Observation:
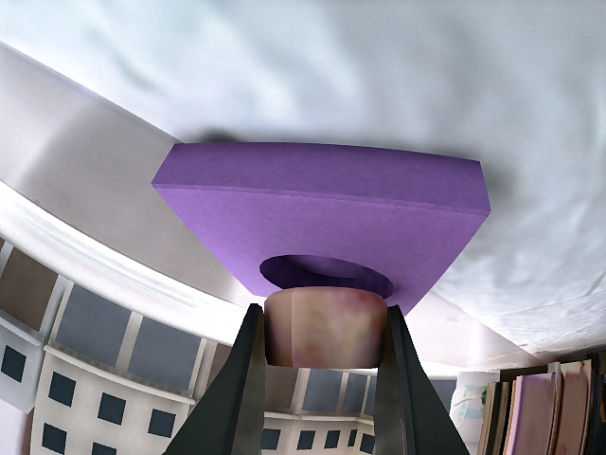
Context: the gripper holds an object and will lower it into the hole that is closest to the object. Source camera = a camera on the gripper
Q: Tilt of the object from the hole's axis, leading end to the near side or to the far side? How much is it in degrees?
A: 1° to the near side
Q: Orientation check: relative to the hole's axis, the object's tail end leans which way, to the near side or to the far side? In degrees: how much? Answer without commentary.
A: 1° to the far side
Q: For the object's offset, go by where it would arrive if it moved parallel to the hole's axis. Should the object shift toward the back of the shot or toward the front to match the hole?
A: Toward the front
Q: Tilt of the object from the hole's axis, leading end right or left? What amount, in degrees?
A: 8° left
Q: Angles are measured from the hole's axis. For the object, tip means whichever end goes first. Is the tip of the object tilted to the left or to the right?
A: The tip is tilted to the left.
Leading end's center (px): (325, 302)
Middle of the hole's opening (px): (325, 284)
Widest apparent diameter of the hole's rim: 138 px
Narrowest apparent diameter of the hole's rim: 44 px
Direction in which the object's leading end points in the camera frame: [0.05, -0.88, 0.47]
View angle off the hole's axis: 72°
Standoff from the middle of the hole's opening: 5.1 mm
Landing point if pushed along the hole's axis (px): (327, 291)
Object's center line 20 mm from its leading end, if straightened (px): (317, 345)
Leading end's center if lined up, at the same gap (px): (323, 295)
